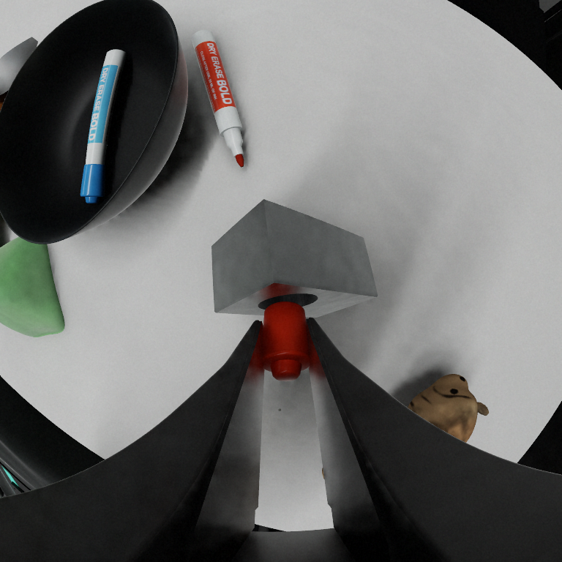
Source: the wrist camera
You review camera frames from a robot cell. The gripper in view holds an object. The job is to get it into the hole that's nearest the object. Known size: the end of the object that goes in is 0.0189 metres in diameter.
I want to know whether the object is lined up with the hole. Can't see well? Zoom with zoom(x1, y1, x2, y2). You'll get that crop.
zoom(220, 260, 350, 390)
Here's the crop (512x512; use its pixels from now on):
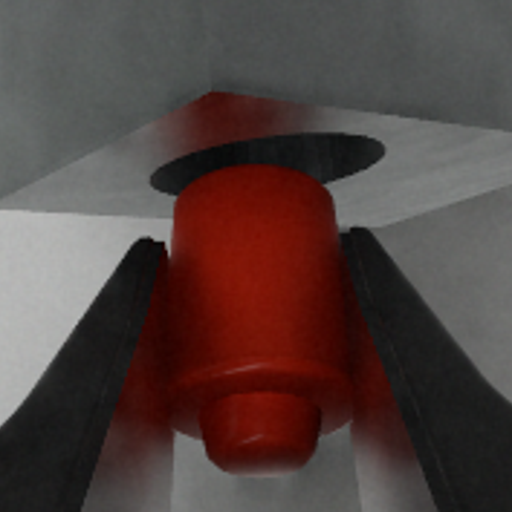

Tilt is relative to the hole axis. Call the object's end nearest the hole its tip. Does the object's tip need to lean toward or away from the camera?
It needs to lean toward the camera.

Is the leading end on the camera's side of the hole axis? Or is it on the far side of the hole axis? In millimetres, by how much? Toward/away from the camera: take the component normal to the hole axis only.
Far side, 1.7 mm

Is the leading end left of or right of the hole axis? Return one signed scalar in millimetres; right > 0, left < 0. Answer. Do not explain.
-2.0

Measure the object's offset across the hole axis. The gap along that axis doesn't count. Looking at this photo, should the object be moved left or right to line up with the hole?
It should be moved right.

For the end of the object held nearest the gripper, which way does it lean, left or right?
left

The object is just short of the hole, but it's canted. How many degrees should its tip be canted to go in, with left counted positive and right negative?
+5°

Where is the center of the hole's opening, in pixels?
(268, 168)

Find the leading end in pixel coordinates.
(254, 208)

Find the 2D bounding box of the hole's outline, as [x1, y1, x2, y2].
[148, 132, 386, 198]

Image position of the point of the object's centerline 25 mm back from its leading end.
(260, 429)

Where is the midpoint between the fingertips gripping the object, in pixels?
(244, 257)

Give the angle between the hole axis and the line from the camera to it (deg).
76 deg

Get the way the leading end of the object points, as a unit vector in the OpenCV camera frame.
[-0.02, -0.77, 0.64]

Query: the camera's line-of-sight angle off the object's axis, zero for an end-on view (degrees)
57 deg

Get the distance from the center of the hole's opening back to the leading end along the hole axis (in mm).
3.7 mm

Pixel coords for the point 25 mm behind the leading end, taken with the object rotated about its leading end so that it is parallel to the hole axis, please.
(285, 445)

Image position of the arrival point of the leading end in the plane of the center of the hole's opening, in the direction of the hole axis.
(249, 174)

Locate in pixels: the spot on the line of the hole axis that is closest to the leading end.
(272, 202)
